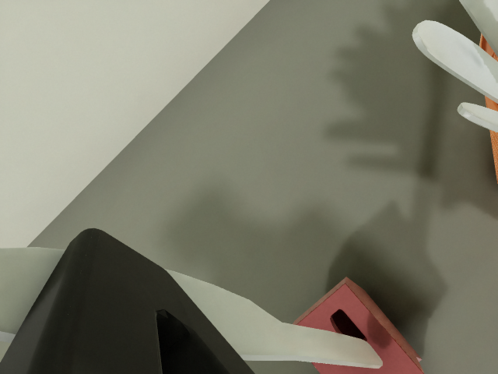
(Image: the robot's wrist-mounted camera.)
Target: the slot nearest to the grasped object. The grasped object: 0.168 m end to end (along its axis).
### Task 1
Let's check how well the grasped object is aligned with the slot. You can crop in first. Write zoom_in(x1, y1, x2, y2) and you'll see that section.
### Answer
zoom_in(330, 234, 470, 374)
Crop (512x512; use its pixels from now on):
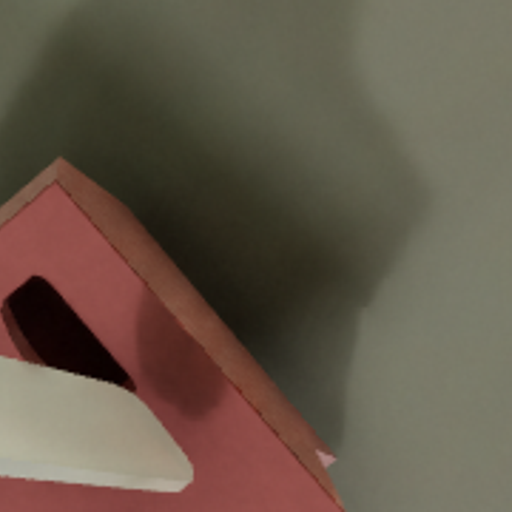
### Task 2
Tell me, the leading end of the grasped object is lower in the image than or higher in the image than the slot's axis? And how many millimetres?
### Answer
7.1 mm lower
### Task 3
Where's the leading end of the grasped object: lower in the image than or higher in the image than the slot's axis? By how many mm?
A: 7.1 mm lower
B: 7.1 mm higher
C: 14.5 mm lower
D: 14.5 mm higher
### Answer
A
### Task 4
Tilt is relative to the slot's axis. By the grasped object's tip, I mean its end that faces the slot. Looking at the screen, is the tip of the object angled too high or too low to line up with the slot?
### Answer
Too low
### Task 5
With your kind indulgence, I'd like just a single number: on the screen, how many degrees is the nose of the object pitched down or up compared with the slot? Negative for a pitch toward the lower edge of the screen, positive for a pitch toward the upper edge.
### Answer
-14°
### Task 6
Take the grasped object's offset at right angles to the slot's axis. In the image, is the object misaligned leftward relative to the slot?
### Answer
No
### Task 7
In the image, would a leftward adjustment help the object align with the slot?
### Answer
Yes
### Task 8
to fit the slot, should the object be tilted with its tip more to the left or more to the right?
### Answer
left
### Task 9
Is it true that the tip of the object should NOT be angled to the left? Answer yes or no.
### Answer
no
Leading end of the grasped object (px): [159, 439]
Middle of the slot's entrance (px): [62, 352]
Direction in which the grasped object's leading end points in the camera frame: [0.43, 0.33, 0.84]
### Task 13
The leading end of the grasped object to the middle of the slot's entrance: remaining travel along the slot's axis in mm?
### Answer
Unclear from nearly end-on: probably 0 to 21 mm. A side view would help.
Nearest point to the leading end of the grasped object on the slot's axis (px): [61, 364]
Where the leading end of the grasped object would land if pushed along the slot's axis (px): [157, 425]
